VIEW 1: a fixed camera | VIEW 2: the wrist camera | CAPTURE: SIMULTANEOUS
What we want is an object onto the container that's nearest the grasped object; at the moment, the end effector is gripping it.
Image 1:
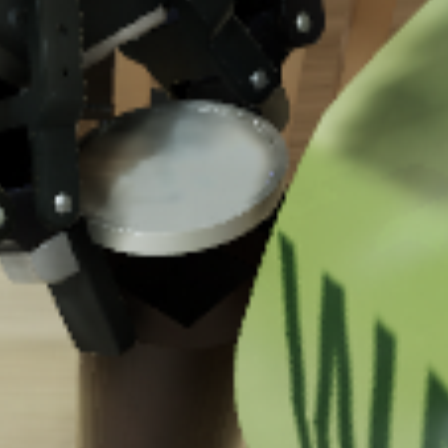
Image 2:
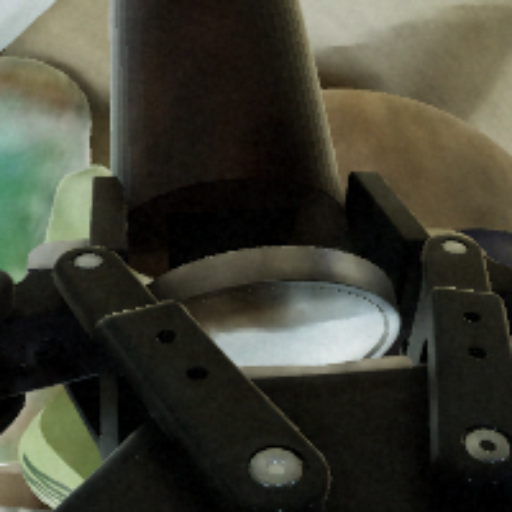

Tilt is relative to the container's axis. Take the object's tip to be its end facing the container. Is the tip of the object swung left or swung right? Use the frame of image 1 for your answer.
It's swung right.
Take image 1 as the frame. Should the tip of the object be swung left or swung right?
It should be swung left.
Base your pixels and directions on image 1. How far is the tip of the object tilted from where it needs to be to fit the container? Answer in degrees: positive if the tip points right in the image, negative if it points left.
+5°
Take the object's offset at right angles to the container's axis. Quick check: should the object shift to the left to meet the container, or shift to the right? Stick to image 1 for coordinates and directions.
It should shift to the right.
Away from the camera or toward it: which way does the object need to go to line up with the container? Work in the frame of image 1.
toward
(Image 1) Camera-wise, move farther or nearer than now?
Nearer
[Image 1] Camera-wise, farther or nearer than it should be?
Farther
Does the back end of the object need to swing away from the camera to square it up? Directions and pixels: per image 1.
No
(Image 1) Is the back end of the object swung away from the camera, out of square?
Yes
